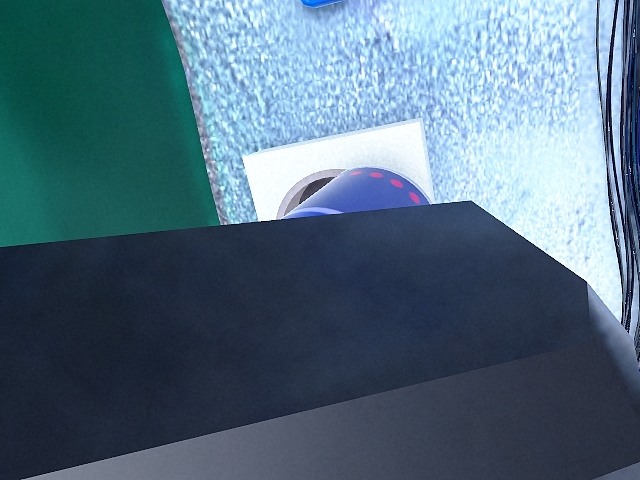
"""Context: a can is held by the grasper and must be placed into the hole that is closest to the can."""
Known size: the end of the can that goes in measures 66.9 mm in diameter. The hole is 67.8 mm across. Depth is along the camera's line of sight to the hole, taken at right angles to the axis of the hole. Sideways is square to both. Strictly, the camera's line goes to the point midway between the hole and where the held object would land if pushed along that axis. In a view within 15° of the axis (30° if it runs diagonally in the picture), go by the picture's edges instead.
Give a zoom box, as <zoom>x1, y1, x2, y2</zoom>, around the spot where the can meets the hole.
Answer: <zoom>180, 50, 510, 380</zoom>
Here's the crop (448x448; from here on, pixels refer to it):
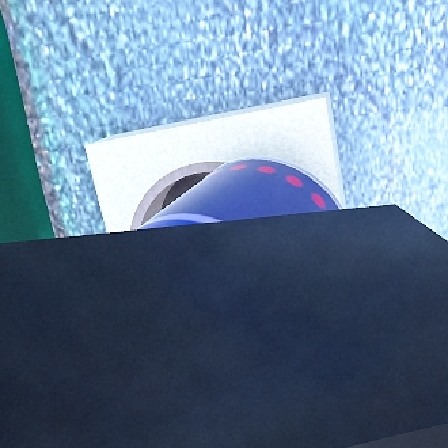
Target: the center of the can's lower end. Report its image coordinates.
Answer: [267, 240]
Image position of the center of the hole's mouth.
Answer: [215, 252]
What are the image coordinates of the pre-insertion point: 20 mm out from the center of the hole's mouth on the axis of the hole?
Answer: [204, 268]
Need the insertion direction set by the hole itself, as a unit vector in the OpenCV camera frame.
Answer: [0.25, -0.32, 0.91]
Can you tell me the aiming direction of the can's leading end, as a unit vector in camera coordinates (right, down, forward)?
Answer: [0.46, -0.43, 0.78]
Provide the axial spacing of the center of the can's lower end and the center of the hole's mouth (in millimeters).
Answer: 13.6 mm
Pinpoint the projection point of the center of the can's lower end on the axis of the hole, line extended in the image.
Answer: [208, 263]
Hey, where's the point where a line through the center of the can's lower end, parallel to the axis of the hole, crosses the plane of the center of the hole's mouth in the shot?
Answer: [271, 230]
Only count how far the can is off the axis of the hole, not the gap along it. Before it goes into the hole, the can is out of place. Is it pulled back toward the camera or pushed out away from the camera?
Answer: Pulled back
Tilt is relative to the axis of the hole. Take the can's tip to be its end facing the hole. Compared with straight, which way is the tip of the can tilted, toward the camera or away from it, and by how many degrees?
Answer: Toward the camera, 14°
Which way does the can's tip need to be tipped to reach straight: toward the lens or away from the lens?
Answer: Away from the lens, by 14°.
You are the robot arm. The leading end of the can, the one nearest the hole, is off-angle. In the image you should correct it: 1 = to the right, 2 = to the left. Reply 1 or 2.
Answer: 2
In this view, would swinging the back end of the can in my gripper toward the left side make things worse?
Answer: Yes
